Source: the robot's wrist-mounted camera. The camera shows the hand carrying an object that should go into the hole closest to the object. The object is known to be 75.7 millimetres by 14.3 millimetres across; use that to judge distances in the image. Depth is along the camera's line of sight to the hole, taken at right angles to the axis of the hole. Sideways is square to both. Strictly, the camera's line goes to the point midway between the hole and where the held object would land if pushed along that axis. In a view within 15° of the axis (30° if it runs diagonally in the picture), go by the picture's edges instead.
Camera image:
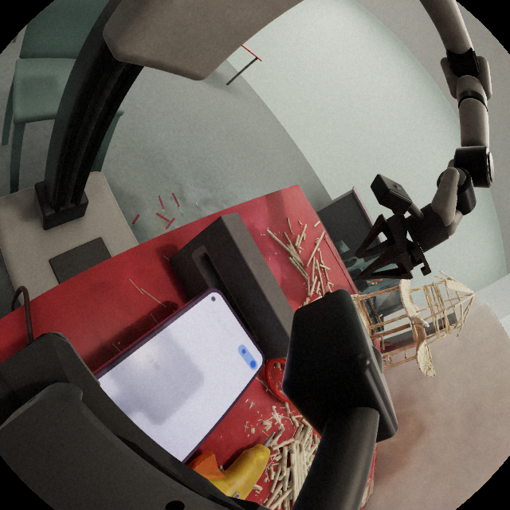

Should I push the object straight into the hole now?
Not yet. Tilt the object's back end 3 degrees toward the top of the picture and 6 degrees to the near side, pivoting on its leading end. Move the object 24.6 mm toward the top of the picture. Then guide it straight in.
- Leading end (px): x=238, y=325
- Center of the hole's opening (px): x=223, y=297
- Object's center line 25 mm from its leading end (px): x=219, y=345
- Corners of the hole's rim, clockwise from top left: x=194, y=259, x=206, y=251, x=255, y=335, x=240, y=338
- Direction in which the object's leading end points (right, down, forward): [0.51, -0.38, 0.77]
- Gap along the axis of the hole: 7.5 mm
